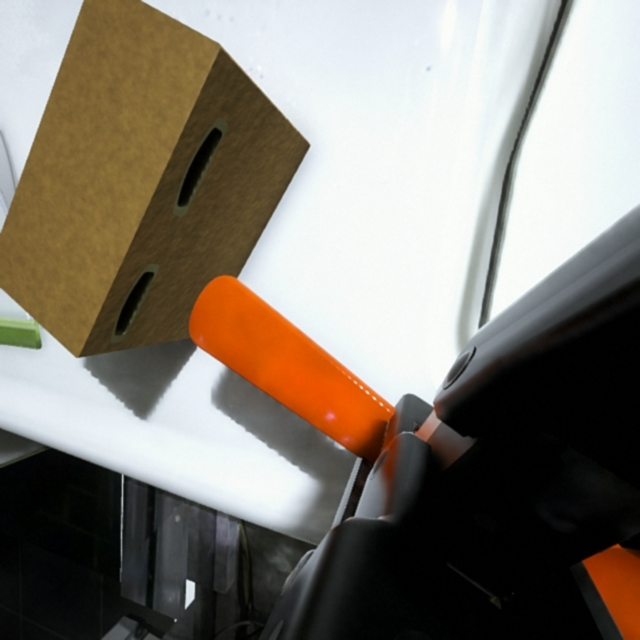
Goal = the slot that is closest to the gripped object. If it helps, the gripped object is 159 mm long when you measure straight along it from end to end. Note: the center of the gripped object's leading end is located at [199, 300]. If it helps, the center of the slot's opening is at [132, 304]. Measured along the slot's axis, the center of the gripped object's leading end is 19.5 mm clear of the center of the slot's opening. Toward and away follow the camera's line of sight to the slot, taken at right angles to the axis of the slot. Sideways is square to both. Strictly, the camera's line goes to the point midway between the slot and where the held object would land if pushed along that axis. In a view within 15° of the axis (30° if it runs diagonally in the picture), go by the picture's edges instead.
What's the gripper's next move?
Move the gripped object 13 mm toward the bottom of the picture and 7 mm away from the viewer. Then guide it straight in.
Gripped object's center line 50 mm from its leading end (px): [342, 407]
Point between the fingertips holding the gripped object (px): [417, 449]
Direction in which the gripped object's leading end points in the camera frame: [-0.80, -0.56, 0.21]
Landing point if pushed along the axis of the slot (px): [152, 263]
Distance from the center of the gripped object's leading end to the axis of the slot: 15 mm
